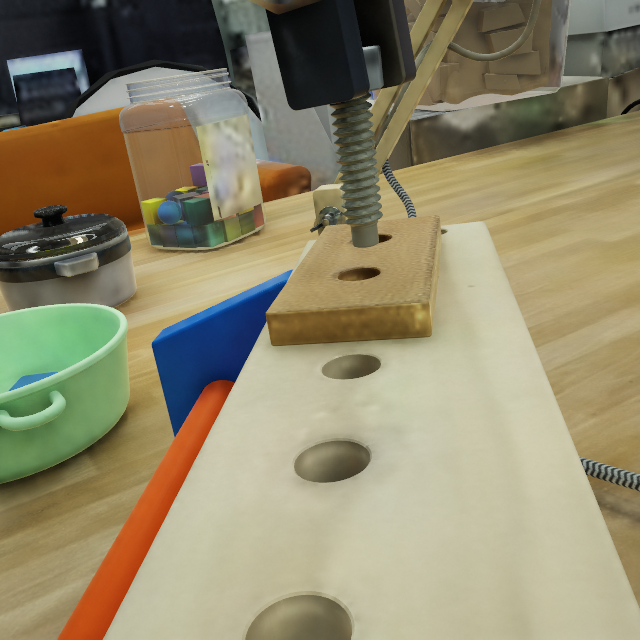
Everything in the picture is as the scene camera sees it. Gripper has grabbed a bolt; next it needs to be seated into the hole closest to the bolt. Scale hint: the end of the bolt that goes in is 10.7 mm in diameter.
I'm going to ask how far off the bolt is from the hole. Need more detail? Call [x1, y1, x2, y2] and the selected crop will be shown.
[280, 80, 500, 300]
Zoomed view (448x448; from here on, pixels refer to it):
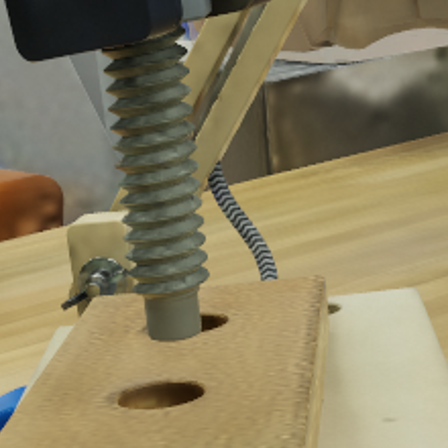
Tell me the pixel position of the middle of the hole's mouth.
(160, 394)
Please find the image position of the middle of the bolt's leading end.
(175, 335)
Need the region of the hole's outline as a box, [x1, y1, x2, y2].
[117, 380, 204, 408]
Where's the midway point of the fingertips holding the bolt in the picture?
(149, 28)
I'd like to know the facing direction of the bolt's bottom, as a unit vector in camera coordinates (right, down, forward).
[0.13, 0.92, 0.36]
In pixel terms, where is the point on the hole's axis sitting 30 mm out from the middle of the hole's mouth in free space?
(132, 177)
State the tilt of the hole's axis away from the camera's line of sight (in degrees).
73 degrees
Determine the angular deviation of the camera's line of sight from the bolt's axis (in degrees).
75 degrees
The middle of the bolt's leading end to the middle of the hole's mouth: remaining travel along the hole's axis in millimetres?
7.8 mm
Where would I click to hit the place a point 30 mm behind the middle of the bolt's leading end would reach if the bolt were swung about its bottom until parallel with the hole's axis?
(147, 112)
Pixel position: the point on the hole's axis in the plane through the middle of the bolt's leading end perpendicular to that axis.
(153, 339)
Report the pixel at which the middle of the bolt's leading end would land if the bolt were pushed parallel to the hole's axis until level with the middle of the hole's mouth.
(181, 389)
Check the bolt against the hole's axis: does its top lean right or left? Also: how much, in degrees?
right, 1 degree
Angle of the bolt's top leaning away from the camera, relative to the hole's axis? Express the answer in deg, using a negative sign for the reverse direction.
0
